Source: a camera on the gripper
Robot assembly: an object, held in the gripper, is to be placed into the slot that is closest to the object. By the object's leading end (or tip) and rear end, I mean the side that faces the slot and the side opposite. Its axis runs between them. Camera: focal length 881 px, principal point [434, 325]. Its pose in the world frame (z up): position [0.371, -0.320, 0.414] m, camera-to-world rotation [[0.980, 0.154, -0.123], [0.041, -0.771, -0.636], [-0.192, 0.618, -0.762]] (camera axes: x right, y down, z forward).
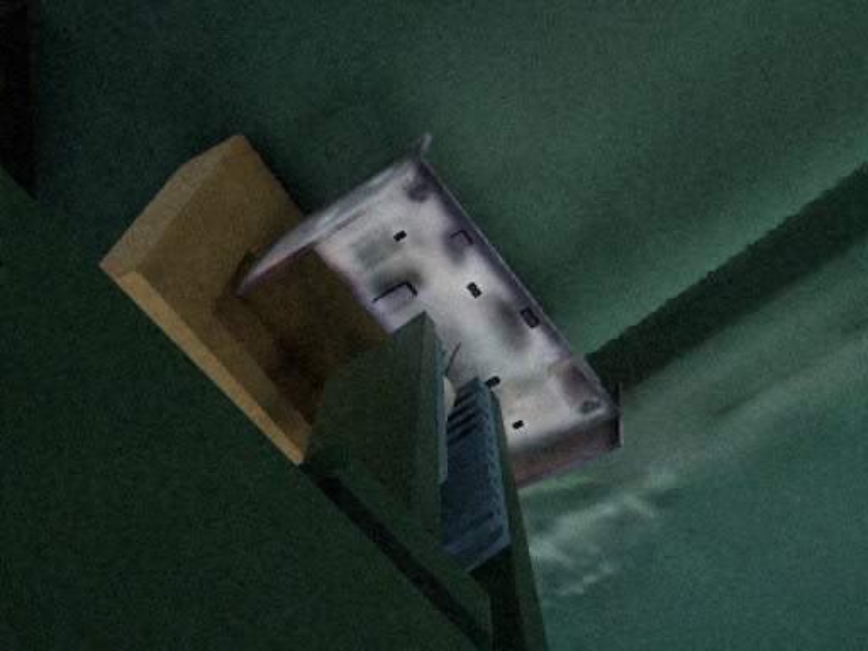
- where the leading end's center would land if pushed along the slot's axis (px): [314, 399]

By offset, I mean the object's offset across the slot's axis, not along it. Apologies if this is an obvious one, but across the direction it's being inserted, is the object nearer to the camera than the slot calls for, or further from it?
nearer
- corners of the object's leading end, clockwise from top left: [269, 242], [463, 457], [450, 519], [235, 292]

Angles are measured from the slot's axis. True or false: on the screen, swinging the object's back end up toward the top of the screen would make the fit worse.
True

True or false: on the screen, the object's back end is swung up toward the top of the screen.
True

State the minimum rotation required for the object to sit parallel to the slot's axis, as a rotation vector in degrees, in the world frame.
[2, -4, -7]
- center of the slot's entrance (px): [326, 394]

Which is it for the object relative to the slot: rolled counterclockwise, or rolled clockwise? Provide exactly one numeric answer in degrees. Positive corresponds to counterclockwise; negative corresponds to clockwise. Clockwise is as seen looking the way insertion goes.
-4

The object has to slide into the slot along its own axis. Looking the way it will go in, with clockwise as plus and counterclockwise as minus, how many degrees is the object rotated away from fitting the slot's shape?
+4°
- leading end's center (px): [361, 383]

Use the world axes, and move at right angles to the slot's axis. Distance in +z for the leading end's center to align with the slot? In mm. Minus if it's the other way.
-4
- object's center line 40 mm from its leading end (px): [513, 300]

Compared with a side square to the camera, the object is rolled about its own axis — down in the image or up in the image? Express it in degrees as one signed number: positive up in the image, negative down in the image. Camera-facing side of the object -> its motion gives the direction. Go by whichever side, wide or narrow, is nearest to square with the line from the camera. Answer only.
-25

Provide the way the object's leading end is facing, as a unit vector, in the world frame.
[-0.75, -0.66, 0.08]

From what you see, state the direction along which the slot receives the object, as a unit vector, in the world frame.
[-0.83, -0.56, 0.00]
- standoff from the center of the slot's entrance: 13 mm
